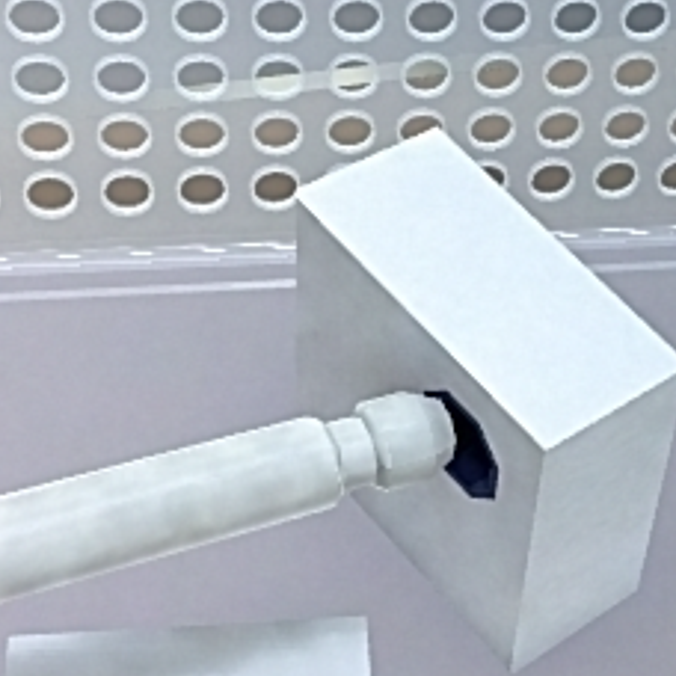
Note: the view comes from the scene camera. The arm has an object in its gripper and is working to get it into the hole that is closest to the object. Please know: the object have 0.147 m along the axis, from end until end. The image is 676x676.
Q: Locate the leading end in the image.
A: (443, 427)
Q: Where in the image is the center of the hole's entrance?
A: (459, 445)
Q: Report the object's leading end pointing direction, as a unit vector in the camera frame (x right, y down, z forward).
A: [0.83, -0.21, 0.52]
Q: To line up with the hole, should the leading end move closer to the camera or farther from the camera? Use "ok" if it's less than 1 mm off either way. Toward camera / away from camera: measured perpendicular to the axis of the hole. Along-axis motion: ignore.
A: farther
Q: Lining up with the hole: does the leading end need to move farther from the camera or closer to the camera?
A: farther
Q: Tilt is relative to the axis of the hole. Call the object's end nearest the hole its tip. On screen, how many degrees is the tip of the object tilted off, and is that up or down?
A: 13°, down
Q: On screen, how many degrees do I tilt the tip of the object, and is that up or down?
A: 13°, up
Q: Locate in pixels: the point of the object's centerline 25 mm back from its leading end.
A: (267, 476)
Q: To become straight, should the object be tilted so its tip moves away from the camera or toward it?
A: It should be tilted so its tip moves away from the camera.
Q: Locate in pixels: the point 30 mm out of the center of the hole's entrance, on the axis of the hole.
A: (273, 551)
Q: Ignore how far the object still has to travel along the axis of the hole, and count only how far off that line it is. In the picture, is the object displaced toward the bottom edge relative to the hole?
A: No
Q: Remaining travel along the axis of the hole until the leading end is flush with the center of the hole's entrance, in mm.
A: 2 mm
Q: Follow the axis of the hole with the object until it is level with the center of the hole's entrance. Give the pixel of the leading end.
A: (454, 422)
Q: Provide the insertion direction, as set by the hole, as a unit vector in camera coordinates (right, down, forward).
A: [0.70, -0.41, 0.58]
